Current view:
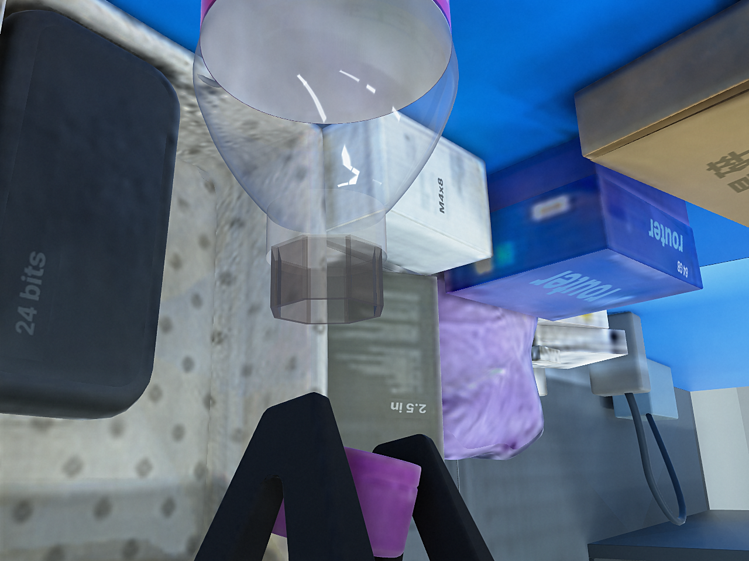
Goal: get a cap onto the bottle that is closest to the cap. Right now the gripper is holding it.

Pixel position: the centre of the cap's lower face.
(346, 450)
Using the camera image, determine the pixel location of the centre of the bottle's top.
(327, 312)
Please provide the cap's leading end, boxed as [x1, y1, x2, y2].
[272, 433, 421, 467]
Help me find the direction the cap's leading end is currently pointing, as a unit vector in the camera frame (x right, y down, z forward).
[0.20, -0.93, 0.31]
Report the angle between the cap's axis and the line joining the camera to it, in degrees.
87
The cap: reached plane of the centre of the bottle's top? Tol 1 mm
No
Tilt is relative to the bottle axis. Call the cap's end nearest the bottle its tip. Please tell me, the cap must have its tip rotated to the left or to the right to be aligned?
To the left.
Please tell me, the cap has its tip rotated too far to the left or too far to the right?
Too far to the right.
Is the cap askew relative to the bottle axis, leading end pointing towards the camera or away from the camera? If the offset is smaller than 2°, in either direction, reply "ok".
ok
